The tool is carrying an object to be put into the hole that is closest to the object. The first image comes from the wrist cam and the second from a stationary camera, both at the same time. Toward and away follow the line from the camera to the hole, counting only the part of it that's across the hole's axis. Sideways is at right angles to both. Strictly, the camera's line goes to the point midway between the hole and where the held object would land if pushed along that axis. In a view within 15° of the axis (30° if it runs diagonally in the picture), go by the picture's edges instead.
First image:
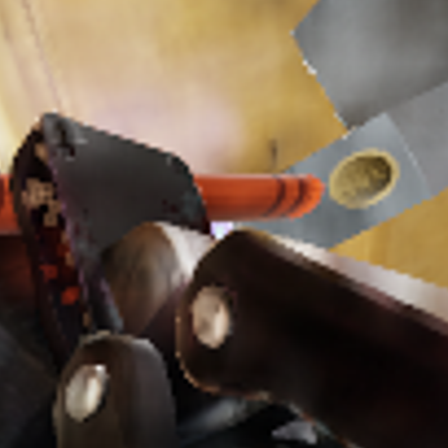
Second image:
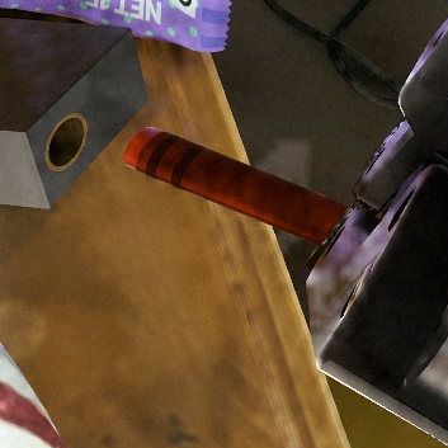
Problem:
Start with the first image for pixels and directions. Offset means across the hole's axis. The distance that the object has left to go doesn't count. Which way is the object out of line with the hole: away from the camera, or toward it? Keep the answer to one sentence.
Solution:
It is out of line away from the camera.
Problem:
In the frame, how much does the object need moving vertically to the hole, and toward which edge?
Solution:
2 mm, toward the bottom edge
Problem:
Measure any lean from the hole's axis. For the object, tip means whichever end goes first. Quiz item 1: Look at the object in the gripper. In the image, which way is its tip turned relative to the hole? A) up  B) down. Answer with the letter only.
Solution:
B
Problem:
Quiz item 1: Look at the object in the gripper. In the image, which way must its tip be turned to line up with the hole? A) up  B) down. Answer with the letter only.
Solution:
A
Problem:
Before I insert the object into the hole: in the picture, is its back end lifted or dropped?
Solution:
Lifted
